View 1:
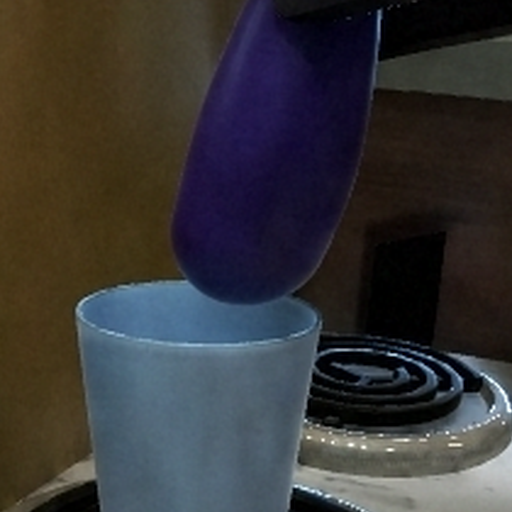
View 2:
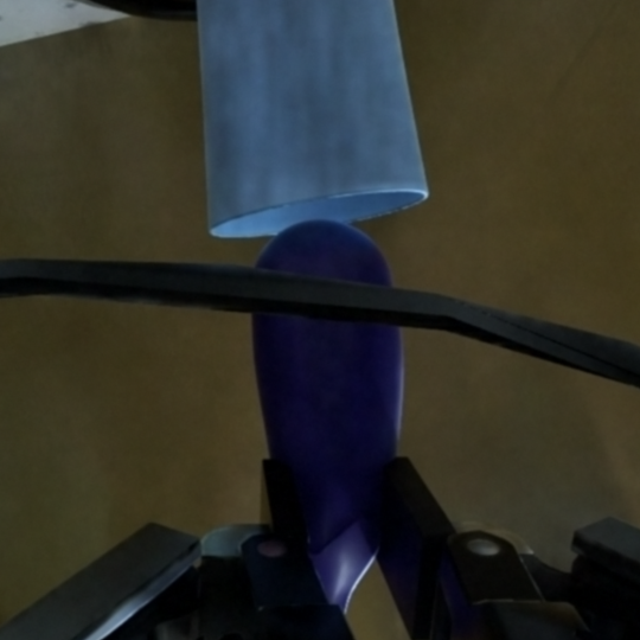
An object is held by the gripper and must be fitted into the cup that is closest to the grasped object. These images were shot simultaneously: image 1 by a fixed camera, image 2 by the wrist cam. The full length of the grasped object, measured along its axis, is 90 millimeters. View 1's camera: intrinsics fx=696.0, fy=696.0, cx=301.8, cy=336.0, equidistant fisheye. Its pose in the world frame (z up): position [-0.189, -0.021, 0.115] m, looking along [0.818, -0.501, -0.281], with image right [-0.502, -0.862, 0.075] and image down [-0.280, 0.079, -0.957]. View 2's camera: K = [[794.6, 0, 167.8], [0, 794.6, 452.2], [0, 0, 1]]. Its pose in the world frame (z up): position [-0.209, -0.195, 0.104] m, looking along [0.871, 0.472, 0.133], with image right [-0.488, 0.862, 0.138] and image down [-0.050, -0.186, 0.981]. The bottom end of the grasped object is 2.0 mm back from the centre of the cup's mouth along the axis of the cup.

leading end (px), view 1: (228, 301)
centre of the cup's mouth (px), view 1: (199, 308)
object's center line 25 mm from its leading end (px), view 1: (262, 176)
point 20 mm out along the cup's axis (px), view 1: (204, 206)
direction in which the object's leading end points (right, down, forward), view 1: [-0.28, 0.91, 0.31]
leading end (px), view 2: (313, 222)
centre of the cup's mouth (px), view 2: (315, 215)
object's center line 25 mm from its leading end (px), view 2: (322, 335)
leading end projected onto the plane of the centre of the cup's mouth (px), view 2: (312, 213)
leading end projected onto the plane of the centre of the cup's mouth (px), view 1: (227, 311)

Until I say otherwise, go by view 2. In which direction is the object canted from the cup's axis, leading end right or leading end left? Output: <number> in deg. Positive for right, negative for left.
2

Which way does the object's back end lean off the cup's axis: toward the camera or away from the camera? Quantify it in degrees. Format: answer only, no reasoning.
toward, 12 deg

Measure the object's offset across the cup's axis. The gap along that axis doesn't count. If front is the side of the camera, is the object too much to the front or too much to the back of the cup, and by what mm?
Too much to the front, 5.7 mm.

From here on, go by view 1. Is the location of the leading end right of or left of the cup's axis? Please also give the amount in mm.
right, 5.5 mm

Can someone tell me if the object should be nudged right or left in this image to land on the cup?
It should be nudged left.
